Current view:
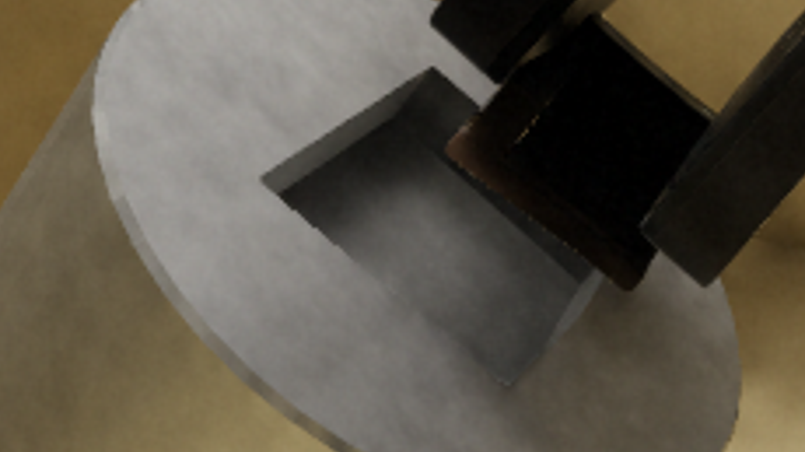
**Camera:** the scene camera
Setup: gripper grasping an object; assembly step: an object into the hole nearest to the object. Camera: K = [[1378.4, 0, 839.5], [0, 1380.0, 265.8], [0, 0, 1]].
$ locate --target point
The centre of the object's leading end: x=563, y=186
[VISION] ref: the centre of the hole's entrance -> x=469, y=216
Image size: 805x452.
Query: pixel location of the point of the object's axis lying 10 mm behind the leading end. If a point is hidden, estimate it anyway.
x=643, y=94
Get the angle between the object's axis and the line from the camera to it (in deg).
70.7 degrees
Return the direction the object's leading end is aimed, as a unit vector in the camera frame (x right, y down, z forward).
[-0.67, 0.70, 0.24]
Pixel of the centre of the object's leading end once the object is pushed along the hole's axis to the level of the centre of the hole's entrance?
x=531, y=222
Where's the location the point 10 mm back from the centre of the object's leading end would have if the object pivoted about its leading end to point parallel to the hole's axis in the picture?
x=638, y=103
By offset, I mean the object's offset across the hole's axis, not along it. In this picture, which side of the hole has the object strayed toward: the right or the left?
It has strayed toward the right.
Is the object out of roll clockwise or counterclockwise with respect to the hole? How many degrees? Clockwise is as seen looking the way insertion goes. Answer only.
counterclockwise, 6.2 degrees
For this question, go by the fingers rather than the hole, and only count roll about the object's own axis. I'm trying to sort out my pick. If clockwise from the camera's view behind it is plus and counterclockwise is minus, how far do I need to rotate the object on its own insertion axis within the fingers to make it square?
5.5°
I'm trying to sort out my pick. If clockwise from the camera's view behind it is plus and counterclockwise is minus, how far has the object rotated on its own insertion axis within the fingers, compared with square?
-5.5°
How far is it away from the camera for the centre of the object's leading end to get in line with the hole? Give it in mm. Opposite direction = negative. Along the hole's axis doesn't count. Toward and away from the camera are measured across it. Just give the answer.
-5
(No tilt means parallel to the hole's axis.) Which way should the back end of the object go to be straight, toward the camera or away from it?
Toward the camera, by 12.4°.
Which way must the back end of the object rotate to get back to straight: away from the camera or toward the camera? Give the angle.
Toward the camera, 12.4°
